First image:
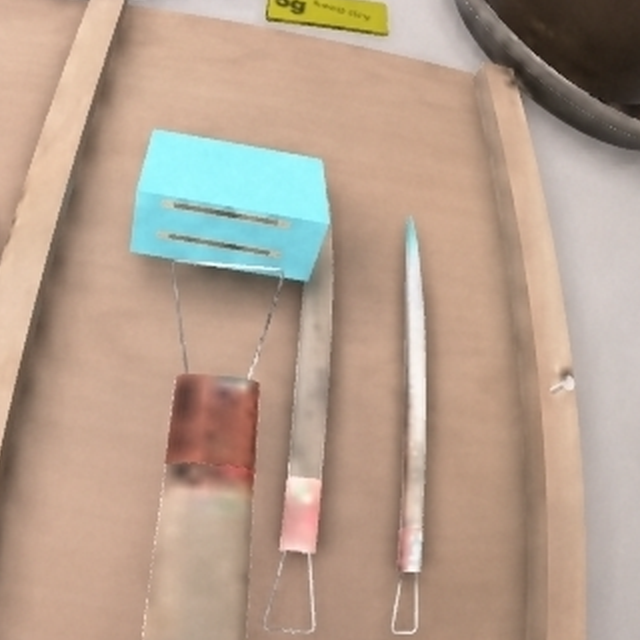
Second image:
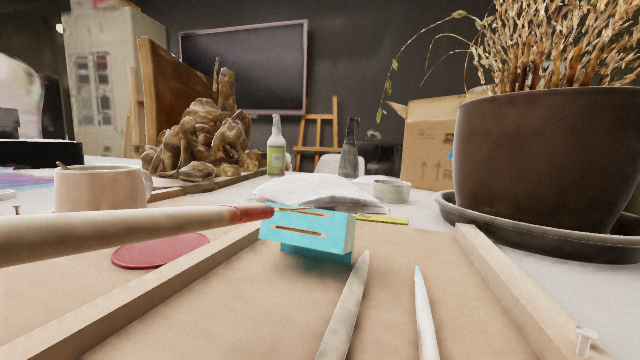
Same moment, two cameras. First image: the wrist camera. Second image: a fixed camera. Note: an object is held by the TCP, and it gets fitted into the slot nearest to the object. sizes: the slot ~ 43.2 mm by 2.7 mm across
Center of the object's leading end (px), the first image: [228, 264]
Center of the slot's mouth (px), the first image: [226, 214]
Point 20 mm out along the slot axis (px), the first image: [223, 246]
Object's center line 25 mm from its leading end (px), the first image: [223, 321]
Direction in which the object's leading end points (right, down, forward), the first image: [0.09, -0.75, 0.66]
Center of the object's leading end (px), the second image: [289, 207]
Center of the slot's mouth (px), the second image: [300, 211]
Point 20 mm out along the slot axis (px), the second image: [291, 209]
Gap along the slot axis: 30 mm
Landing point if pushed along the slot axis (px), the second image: [303, 210]
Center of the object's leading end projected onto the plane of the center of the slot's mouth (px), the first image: [232, 213]

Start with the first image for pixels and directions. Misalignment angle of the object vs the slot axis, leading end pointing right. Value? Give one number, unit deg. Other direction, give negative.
0

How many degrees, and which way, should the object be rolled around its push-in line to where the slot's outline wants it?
7° clockwise.

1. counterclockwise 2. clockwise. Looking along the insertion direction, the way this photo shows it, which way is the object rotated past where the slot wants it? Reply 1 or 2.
1

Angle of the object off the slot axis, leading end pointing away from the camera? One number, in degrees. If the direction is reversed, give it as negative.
-9

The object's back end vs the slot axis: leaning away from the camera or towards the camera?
Away

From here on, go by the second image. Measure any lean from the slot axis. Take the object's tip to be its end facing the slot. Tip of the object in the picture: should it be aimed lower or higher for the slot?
lower

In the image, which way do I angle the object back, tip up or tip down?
Tip down
